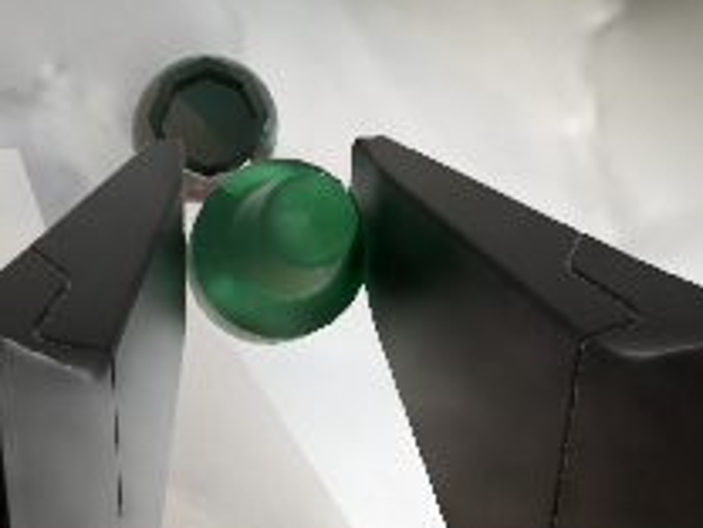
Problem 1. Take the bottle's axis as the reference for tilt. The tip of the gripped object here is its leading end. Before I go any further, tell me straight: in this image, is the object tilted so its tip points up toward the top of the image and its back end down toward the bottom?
No
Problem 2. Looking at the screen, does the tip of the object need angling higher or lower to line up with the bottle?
Higher
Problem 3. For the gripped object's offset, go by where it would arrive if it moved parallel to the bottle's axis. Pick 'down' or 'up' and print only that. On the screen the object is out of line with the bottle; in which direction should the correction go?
up
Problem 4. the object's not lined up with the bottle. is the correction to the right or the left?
to the left
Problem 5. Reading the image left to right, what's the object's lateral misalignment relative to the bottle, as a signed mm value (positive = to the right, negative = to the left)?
+7.4 mm
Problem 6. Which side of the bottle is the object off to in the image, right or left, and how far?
Right, 7.4 mm
